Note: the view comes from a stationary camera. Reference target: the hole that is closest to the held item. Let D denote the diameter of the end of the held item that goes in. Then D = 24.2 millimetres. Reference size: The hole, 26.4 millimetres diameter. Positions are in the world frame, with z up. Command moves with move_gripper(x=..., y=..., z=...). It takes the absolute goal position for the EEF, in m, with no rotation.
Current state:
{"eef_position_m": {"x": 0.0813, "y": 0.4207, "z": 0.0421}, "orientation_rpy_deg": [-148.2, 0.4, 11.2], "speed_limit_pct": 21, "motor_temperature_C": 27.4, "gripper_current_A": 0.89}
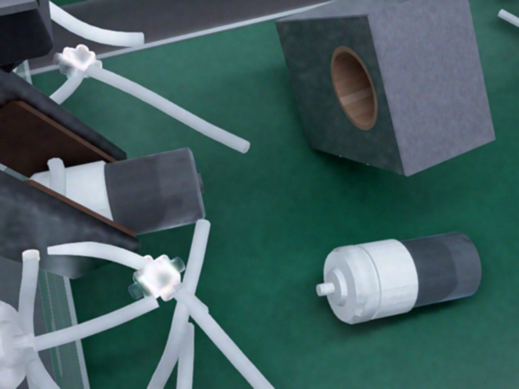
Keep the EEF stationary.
move_gripper(x=0.0813, y=0.4207, z=0.0421)
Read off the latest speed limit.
21%
